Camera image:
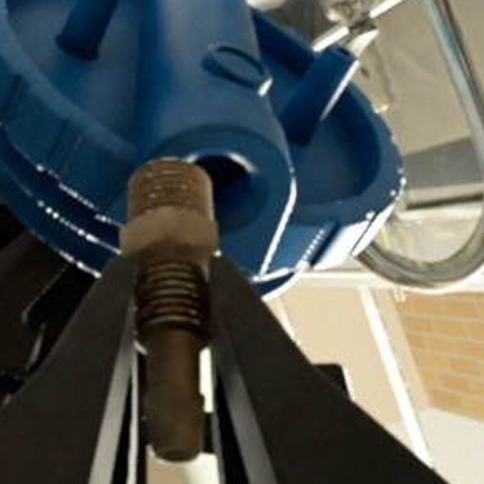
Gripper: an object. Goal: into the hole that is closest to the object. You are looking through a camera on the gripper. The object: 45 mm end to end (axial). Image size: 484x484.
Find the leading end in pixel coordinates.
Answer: [169, 183]

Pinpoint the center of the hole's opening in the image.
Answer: [214, 193]

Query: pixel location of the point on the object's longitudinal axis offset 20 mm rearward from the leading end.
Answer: [172, 287]

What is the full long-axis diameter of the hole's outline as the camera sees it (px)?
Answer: 98

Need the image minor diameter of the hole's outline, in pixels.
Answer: 78

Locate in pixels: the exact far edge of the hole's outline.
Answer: [215, 231]

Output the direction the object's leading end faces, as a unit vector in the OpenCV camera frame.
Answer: [0.02, -0.70, 0.71]

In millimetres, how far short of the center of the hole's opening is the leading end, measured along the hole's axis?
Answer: 8 mm

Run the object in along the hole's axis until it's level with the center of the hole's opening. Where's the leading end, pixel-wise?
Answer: [169, 155]

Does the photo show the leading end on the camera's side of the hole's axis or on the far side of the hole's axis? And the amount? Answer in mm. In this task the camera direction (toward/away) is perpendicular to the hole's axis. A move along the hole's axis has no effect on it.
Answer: 8 mm to the camera's side

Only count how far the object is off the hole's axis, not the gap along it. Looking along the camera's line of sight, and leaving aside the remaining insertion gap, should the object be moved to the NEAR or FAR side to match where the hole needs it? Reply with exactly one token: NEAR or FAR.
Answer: FAR

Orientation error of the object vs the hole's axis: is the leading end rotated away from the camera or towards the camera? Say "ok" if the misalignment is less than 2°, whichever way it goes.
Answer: towards

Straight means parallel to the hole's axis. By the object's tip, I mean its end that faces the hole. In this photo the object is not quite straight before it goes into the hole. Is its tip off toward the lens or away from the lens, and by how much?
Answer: Toward the lens, 13°
